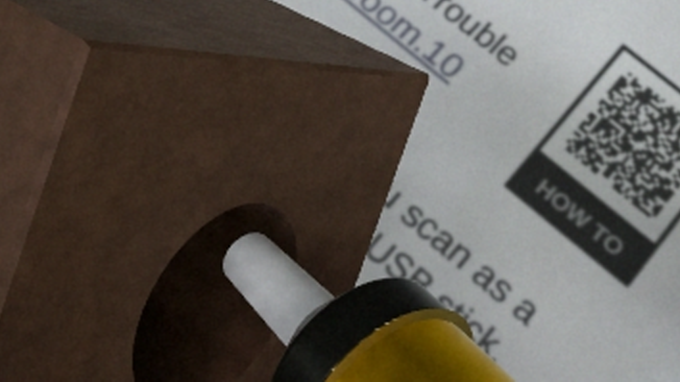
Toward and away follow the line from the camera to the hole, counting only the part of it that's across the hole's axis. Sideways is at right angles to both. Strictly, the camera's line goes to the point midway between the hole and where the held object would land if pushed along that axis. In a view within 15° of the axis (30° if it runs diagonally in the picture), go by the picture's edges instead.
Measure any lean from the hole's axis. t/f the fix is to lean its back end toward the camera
false

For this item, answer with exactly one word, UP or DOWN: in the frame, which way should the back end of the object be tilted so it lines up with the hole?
UP

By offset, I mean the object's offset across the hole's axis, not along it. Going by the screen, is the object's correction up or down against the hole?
The correction is down on the screen.
